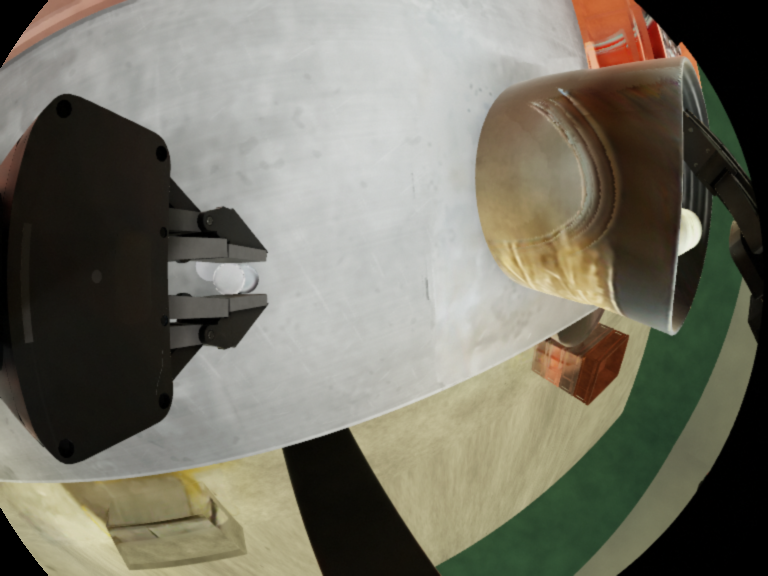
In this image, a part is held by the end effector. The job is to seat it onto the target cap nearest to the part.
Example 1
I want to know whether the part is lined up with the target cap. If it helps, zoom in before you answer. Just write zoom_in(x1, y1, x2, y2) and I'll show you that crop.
zoom_in(190, 220, 290, 320)
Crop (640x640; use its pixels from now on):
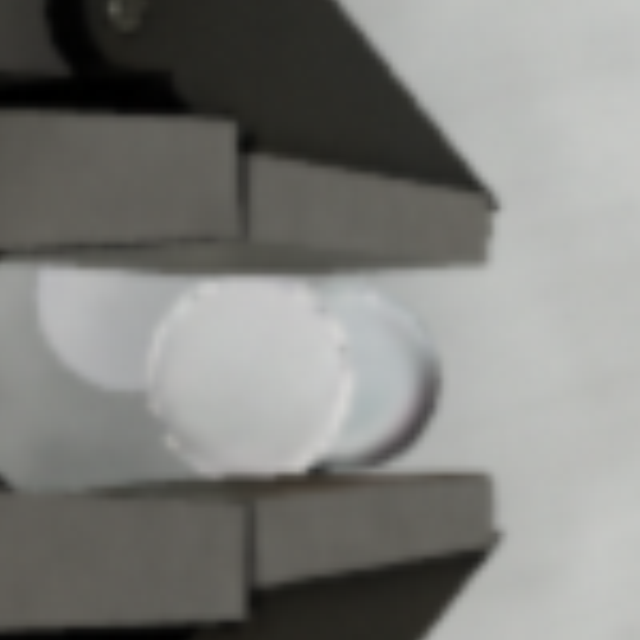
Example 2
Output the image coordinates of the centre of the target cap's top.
(347, 382)
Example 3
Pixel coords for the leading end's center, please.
(251, 377)
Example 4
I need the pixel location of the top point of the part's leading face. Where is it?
(238, 270)
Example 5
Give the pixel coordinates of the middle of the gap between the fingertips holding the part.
(354, 374)
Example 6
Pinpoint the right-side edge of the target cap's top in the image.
(441, 370)
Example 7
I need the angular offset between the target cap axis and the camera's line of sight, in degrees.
15
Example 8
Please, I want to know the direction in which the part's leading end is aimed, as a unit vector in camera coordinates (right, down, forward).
[-0.47, -0.06, 0.88]
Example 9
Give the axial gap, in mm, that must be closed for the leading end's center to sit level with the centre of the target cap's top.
Unclear from nearly end-on: probably 7 to 29 mm. A look from the side would help.
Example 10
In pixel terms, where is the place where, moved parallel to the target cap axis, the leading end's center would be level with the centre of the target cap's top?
(262, 331)
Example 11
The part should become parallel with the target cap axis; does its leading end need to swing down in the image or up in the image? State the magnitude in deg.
Can't tell exactly from this view: somewhere between 36° up and 5° up. A closer look or another angle would help.
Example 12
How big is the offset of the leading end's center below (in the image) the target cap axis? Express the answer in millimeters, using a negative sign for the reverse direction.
-6
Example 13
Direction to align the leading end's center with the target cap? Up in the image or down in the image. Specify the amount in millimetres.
6 mm down
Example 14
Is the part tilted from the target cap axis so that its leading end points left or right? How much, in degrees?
Hard to tell from this view: probably between 12° left and 19° right. A closer look or another angle would help.
